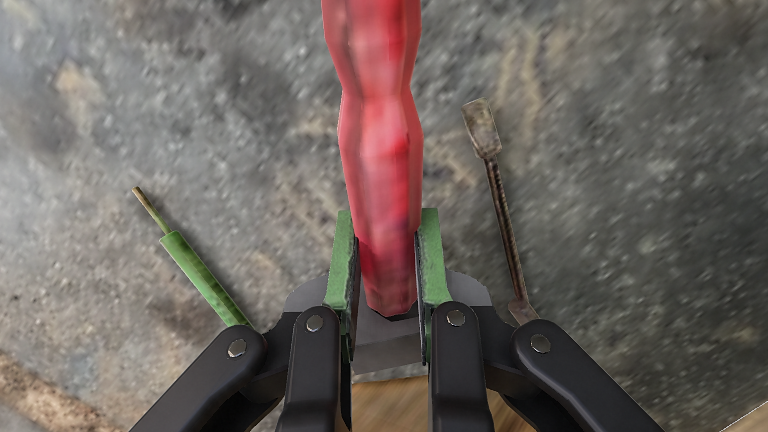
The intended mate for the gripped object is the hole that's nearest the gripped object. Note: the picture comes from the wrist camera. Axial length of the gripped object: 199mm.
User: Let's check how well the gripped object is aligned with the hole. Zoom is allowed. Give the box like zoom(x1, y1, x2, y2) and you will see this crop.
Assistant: zoom(280, 70, 560, 350)
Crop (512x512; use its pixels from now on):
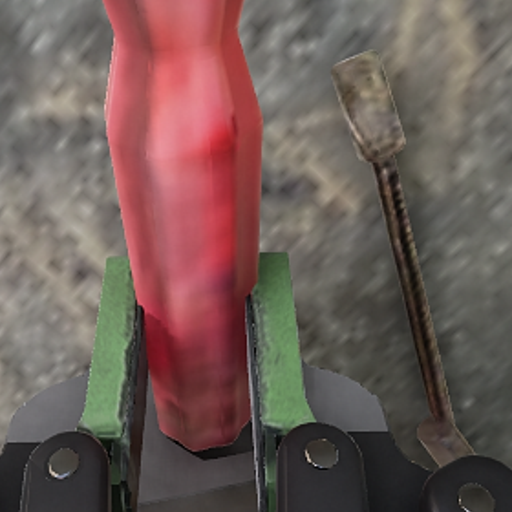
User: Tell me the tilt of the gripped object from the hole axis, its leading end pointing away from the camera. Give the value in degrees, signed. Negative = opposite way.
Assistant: -2
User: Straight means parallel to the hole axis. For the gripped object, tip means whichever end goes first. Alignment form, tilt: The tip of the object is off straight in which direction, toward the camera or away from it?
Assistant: The tip is off straight by 2° toward the camera.
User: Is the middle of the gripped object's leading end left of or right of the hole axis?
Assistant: Left
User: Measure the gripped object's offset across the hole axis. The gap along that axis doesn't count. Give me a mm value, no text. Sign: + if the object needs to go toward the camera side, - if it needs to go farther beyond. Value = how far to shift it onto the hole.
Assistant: -3
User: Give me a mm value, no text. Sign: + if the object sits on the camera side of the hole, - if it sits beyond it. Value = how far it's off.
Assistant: 3
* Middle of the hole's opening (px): [216, 403]
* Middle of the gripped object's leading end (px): [204, 411]
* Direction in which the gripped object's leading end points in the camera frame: [0.07, 0.72, 0.69]
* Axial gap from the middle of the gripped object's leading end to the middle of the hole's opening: 0.2 cm
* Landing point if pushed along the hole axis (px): [205, 415]
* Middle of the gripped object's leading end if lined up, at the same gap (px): [215, 399]
